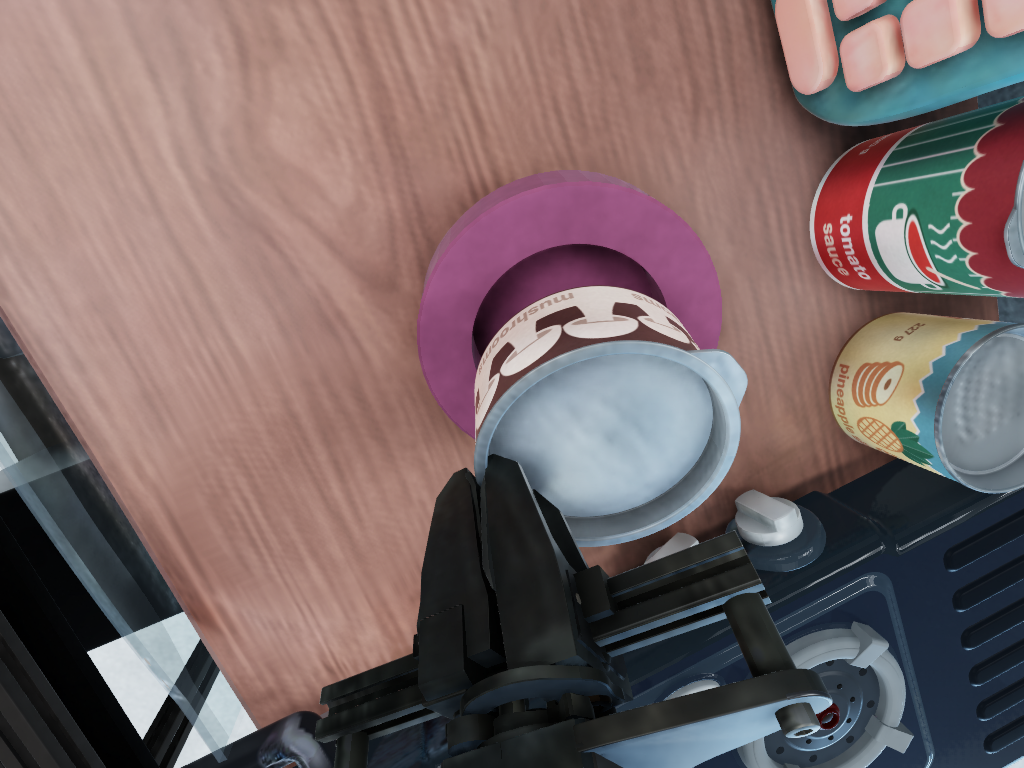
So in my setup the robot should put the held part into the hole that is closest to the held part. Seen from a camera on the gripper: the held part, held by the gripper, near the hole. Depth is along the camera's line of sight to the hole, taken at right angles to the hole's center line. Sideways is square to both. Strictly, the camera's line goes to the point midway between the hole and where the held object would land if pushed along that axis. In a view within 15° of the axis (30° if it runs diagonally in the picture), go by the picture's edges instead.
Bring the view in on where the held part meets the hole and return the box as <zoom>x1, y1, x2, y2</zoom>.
<zoom>330, 140, 740, 550</zoom>
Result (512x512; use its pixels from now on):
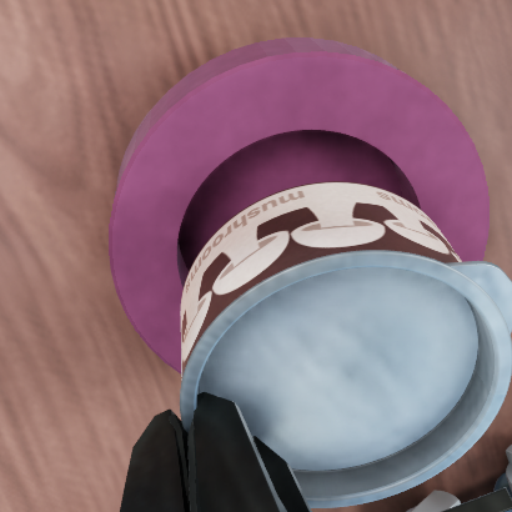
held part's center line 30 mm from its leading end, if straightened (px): [345, 383]
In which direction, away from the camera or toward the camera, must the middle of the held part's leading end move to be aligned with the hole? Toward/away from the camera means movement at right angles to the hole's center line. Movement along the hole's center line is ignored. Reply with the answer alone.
toward
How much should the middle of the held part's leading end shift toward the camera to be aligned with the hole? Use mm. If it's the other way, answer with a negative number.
1.4
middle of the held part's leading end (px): [317, 307]
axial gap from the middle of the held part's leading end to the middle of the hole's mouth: 27.0 mm
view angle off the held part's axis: 36°
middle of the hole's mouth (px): [301, 253]
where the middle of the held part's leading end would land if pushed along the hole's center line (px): [299, 258]
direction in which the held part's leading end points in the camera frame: [-0.08, -0.56, 0.83]
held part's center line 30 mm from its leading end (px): [346, 391]
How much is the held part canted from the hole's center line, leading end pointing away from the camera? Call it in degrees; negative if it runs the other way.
-4
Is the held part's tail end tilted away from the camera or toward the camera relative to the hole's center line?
away
